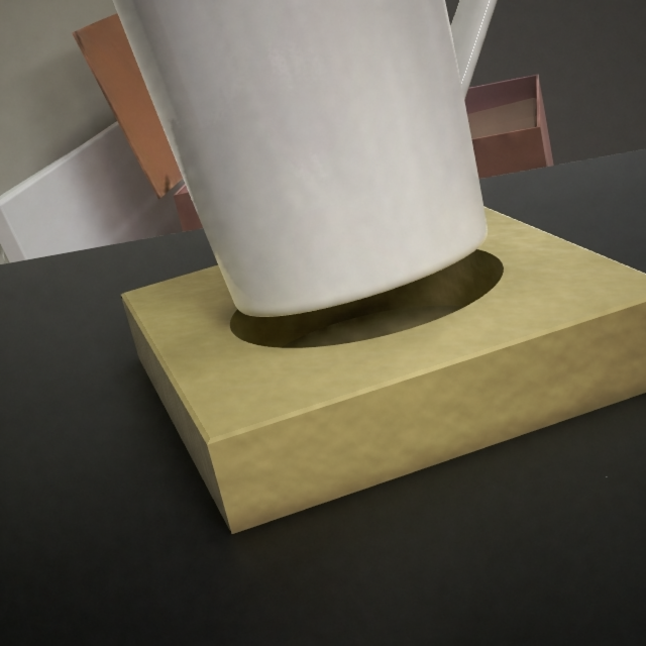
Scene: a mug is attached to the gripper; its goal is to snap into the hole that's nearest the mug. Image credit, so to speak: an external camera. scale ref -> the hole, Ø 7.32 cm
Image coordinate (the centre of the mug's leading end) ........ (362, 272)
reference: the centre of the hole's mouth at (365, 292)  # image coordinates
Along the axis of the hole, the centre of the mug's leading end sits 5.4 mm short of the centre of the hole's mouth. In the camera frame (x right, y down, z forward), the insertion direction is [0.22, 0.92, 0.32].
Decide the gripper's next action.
Tilt the mug's back end 4 degrees to the right and 6 degrees nearer to the camera, pivoting on its lower end. Move the mug 0.10 cm nearer to the camera. Then push it straight in.

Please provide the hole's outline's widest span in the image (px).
278

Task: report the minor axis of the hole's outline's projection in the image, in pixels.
84

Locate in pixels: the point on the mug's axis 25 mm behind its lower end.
(335, 181)

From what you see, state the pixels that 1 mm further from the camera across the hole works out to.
1.1

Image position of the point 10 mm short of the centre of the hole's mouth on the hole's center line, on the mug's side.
(357, 257)

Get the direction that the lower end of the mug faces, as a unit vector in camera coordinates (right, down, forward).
[0.29, 0.93, 0.22]

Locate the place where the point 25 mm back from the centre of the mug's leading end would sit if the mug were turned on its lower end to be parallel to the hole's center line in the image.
(342, 180)
